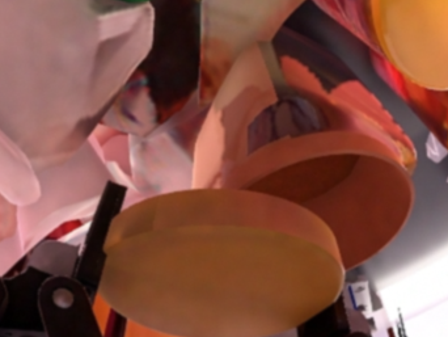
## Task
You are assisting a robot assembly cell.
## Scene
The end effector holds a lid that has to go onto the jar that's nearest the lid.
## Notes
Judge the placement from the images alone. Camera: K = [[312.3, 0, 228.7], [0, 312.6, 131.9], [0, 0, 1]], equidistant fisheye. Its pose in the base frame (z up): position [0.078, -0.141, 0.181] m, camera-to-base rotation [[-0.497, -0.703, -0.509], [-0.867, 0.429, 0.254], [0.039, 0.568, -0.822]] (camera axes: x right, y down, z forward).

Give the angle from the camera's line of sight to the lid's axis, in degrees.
59.2°

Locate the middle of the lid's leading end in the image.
(218, 273)

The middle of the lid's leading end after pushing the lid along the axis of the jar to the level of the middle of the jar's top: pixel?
(217, 249)

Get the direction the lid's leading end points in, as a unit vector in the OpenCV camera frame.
[-0.01, -0.55, 0.83]

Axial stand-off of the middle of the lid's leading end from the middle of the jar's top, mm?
9.7 mm

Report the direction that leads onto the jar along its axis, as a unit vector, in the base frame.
[0.00, 0.00, -1.00]

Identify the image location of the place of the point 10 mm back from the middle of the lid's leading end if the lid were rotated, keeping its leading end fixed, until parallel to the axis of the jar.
(218, 299)

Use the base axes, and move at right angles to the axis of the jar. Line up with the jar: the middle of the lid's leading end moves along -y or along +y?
-y

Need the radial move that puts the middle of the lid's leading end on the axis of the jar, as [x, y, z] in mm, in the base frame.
[-12.0, -33.3, 0.0]

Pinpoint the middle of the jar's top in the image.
(318, 233)

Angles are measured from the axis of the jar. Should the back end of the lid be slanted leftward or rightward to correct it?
It should be slanted rightward.

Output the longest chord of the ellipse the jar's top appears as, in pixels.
211 px

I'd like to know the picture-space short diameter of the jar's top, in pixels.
124 px

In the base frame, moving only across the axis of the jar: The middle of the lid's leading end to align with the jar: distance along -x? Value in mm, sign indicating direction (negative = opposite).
12.0

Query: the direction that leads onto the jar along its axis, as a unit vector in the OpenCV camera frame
[-0.04, -0.57, 0.82]

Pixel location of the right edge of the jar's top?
(412, 210)

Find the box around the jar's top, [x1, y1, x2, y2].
[211, 149, 415, 284]

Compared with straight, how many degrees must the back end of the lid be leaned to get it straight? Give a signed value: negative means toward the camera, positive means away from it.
+1.5°

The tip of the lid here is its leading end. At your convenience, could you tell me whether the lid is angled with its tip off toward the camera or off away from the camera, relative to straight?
Away
